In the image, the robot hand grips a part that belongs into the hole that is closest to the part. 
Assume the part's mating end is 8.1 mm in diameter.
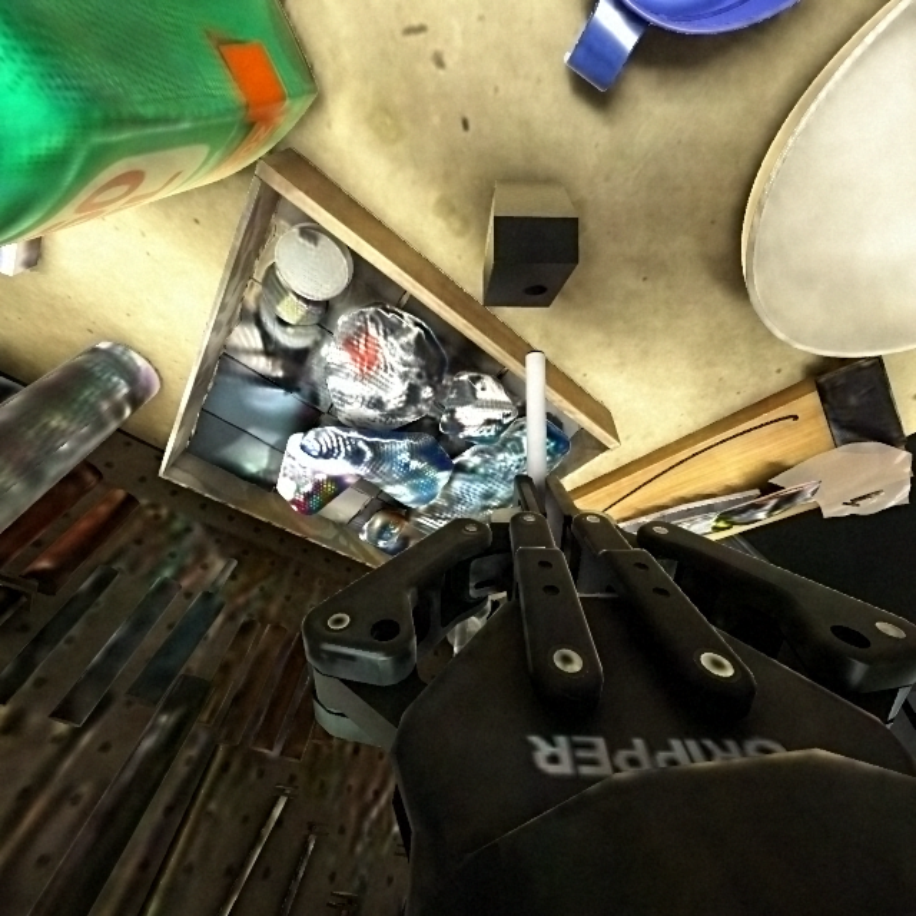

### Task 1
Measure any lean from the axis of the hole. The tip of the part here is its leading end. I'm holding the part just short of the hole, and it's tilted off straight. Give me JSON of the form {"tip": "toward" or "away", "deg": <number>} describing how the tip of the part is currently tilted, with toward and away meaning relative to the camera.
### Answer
{"tip": "away", "deg": 8}
